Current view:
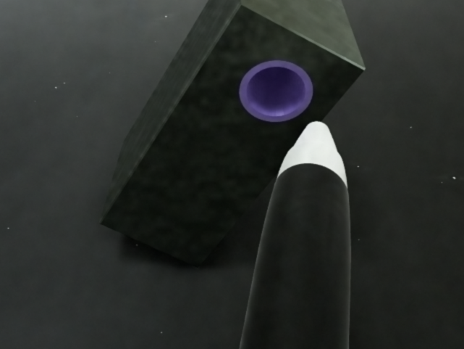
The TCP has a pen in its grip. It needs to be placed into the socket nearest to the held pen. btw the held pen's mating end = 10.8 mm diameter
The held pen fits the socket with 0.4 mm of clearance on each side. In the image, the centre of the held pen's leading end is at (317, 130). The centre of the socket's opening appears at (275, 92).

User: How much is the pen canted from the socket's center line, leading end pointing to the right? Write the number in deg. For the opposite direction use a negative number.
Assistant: 8
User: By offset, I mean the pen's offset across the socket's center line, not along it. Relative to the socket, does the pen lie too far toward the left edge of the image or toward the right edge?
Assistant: It lies too far toward the right edge.
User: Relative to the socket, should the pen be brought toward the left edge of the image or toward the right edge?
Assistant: It should be brought toward the left edge.
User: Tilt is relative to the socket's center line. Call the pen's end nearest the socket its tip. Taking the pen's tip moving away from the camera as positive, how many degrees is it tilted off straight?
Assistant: 8°
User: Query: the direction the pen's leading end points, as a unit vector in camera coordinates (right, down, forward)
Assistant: [0.28, -0.42, 0.86]
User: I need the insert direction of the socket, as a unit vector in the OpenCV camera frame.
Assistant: [0.12, -0.52, 0.84]
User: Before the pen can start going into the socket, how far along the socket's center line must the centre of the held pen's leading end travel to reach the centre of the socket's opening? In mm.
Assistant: 14 mm
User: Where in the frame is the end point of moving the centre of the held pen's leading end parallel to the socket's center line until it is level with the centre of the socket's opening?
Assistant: (309, 87)
